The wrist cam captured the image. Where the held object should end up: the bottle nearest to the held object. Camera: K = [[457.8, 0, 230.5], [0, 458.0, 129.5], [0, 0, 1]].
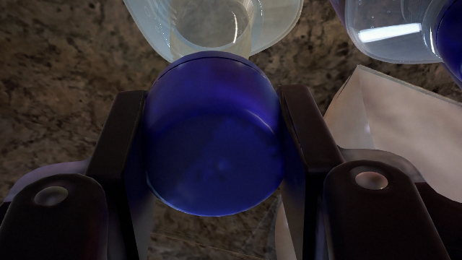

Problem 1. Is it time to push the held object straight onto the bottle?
Yes. It's lined up and straight, so guide it straight on.
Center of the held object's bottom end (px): (212,105)
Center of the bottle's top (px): (210,47)
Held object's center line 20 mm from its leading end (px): (214,163)
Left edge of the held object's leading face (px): (148,105)
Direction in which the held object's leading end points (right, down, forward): [-0.05, -0.60, 0.80]
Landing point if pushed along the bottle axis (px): (212,45)
